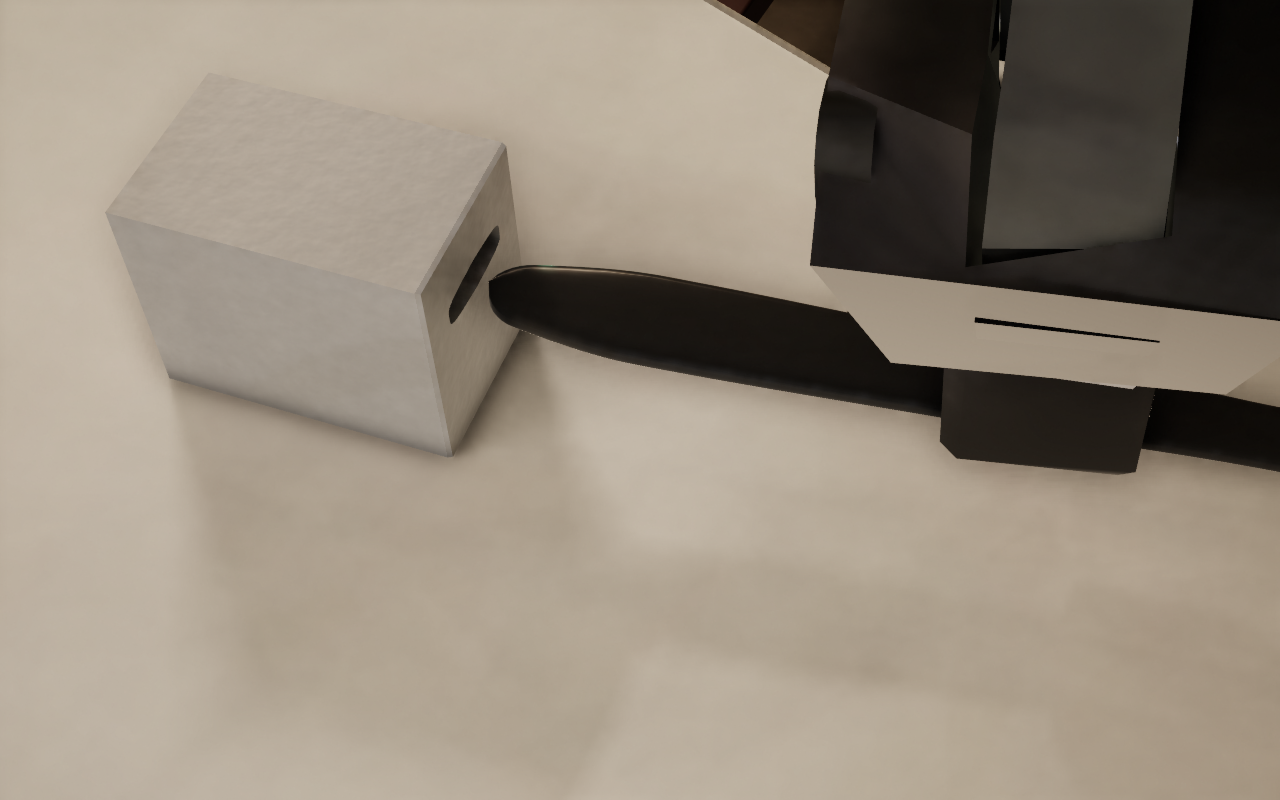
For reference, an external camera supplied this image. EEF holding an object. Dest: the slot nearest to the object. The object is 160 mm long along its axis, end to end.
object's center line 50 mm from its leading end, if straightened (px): [908, 398]
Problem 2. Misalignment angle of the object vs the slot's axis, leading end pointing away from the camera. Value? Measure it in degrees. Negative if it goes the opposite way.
-4
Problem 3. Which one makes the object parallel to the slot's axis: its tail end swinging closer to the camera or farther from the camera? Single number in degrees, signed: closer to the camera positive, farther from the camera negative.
4
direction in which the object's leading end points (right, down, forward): [-0.97, -0.18, 0.17]
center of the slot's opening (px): [474, 274]
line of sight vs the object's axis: 75°
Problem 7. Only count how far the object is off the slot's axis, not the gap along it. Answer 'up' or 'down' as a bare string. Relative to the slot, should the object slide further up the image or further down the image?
up
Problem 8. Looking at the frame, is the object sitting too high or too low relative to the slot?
Too low
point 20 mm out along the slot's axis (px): [637, 315]
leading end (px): [489, 289]
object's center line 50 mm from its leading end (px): [917, 367]
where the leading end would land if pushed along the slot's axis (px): [476, 286]
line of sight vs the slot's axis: 70°
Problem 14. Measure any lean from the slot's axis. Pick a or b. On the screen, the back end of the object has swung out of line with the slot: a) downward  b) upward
b
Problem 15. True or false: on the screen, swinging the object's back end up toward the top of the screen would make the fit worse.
True
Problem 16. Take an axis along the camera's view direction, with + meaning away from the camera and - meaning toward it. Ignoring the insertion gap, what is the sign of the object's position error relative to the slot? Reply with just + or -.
+
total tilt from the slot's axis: 6°
